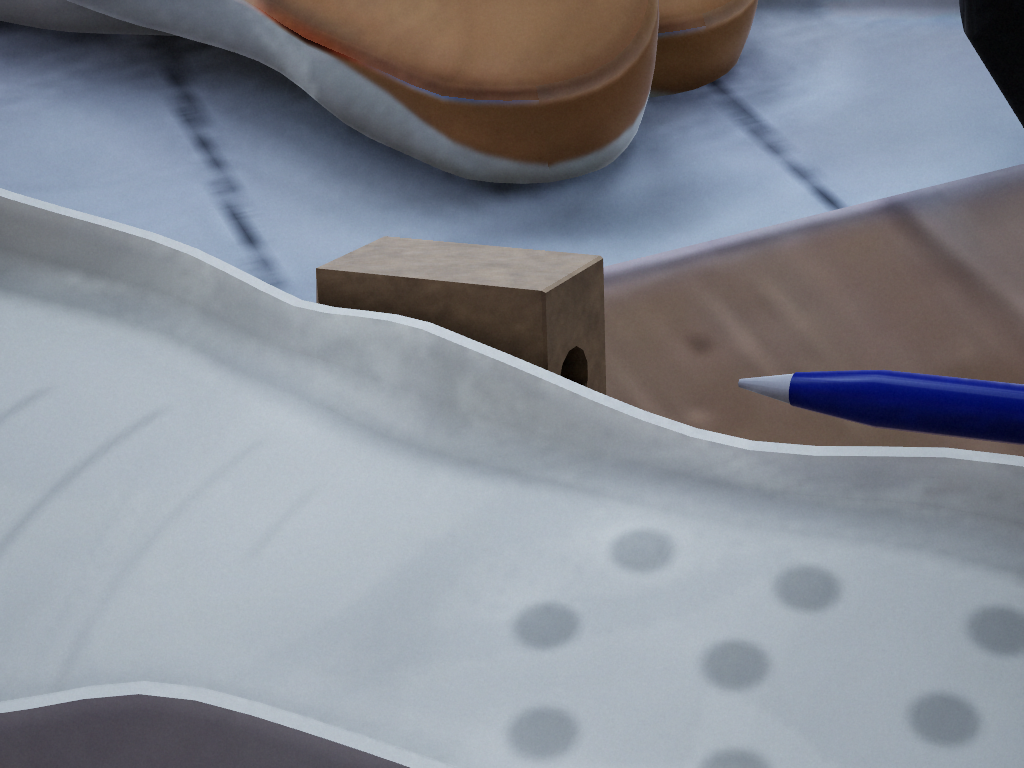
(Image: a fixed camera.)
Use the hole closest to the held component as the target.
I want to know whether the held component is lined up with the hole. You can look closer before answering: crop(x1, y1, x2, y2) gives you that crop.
crop(410, 210, 890, 690)
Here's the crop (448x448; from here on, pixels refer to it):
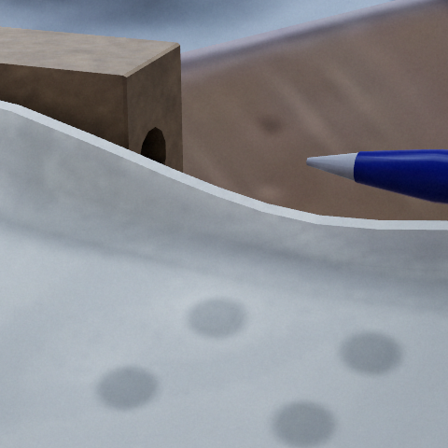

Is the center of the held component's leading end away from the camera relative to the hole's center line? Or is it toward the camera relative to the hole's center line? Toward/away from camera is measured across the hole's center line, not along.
Away

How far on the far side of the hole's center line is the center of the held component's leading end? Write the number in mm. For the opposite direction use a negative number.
2.0

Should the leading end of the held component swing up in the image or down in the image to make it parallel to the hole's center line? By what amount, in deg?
0.3° up

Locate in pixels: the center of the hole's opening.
[152, 159]

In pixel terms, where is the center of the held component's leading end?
[307, 161]

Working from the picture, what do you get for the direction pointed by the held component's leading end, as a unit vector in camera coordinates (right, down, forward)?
[-0.89, -0.11, 0.44]

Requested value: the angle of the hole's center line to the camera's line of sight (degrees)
66.1

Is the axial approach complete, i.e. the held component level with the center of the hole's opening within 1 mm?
No

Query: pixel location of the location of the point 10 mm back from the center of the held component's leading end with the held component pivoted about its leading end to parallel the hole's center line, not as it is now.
[371, 169]

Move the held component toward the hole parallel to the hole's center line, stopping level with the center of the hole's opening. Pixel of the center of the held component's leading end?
[159, 144]

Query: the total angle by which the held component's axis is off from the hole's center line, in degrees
0.3
